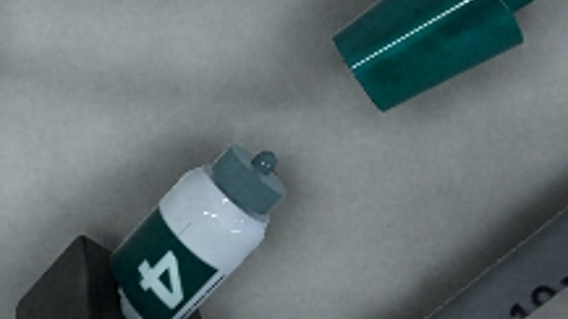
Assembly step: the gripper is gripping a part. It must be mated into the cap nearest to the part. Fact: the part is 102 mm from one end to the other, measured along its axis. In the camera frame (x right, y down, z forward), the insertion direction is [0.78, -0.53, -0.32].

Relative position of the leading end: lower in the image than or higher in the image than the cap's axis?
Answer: lower

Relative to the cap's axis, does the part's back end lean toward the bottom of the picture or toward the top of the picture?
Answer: down

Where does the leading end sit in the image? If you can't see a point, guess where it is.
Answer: (273, 153)

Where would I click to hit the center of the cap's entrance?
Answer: (356, 75)

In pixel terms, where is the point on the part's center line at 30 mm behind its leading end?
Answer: (160, 272)

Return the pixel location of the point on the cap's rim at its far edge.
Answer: (358, 74)

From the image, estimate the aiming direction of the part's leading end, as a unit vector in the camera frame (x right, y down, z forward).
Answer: [0.62, -0.73, -0.27]

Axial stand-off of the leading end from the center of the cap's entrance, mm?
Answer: 18.4 mm

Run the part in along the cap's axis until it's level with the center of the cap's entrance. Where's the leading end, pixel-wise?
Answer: (370, 94)

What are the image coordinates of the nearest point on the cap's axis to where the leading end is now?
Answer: (259, 135)
